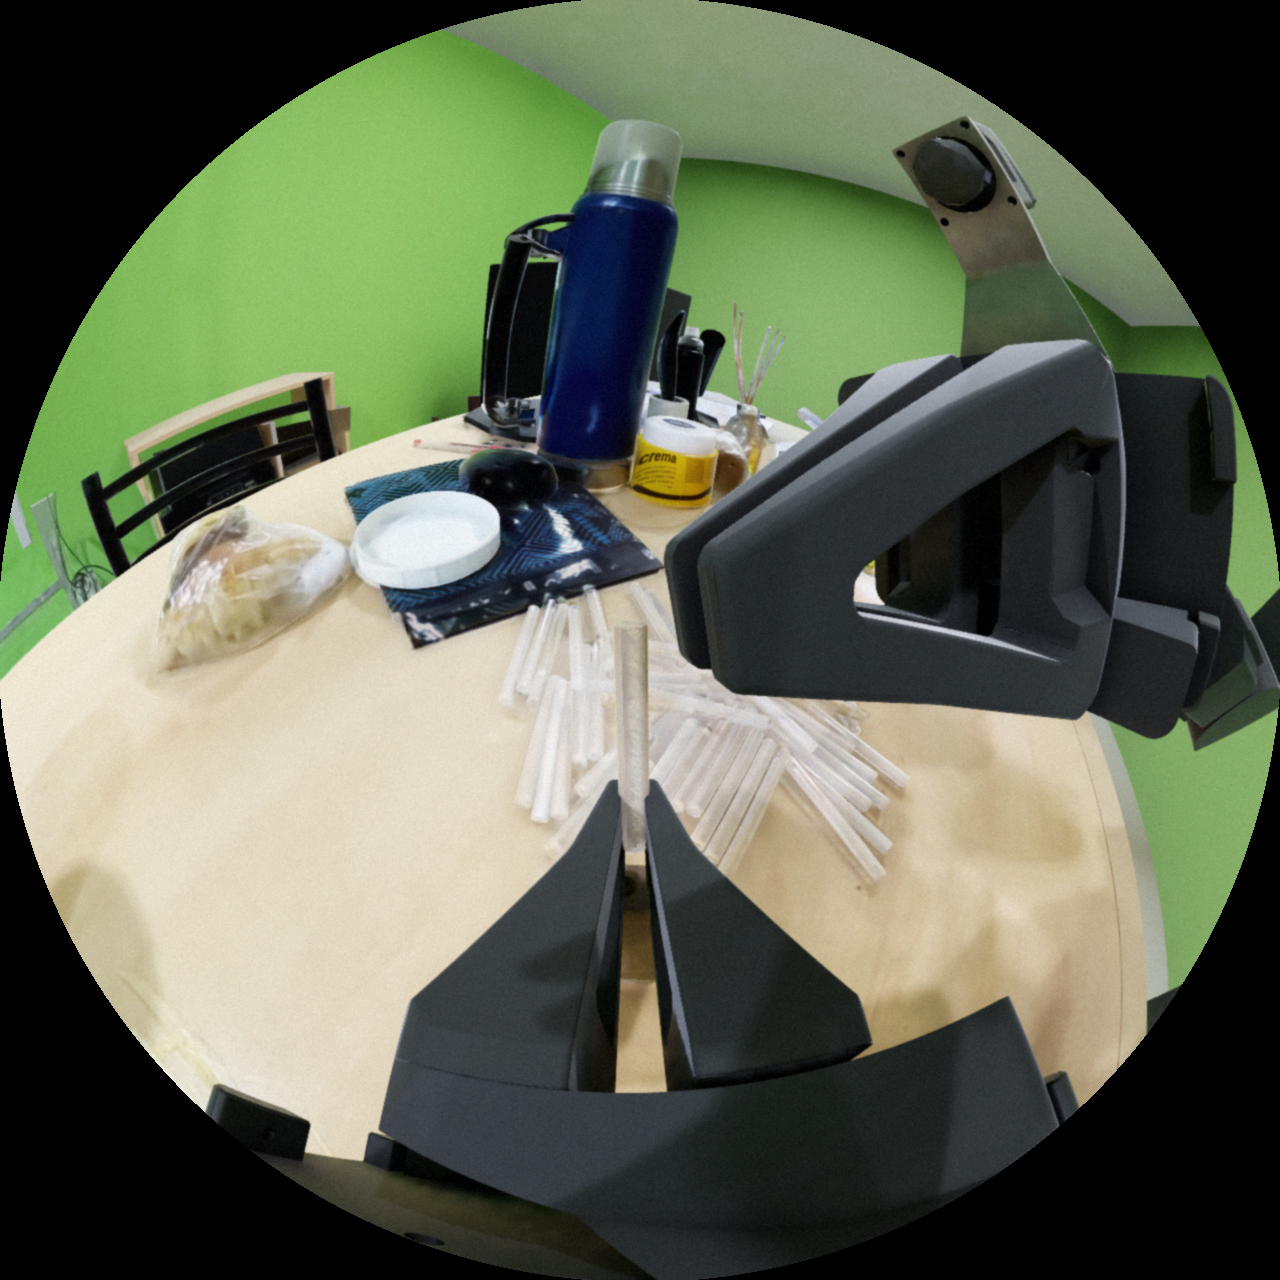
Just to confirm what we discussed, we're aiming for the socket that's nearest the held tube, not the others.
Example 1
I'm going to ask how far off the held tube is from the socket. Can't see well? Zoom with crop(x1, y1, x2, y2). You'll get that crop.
crop(510, 730, 740, 960)
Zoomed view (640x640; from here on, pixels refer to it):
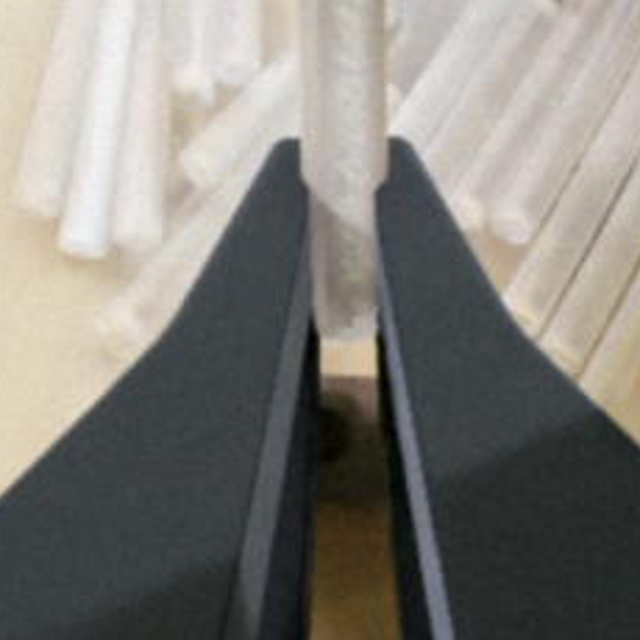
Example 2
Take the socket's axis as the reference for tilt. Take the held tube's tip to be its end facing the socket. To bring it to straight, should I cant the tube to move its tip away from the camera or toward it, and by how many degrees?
Tip away from the camera, 4°
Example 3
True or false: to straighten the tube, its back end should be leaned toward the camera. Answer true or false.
true
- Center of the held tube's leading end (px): [348, 319]
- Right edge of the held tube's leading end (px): [389, 318]
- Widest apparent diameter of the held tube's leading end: 79 px
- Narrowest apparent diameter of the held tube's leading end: 49 px
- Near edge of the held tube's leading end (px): [349, 345]
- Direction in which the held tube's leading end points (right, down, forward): [0.02, 0.97, 0.23]
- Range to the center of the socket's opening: 12.0 cm
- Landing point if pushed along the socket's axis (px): [347, 432]
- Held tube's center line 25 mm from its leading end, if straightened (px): [350, 80]
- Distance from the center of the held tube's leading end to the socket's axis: 3 mm
